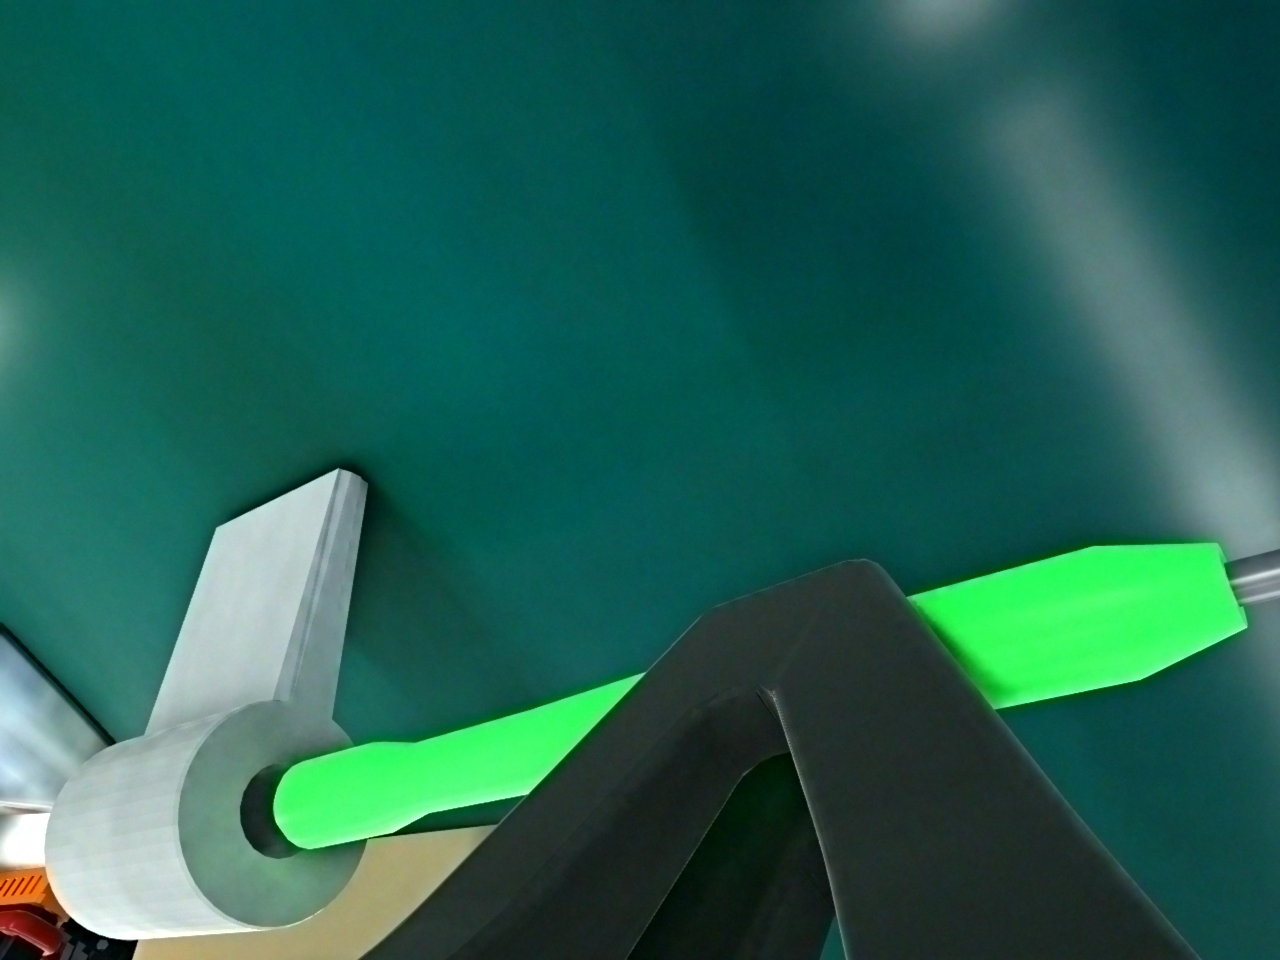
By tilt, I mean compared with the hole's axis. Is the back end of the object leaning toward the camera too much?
No

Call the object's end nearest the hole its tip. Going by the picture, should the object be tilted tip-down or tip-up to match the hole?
tip-up
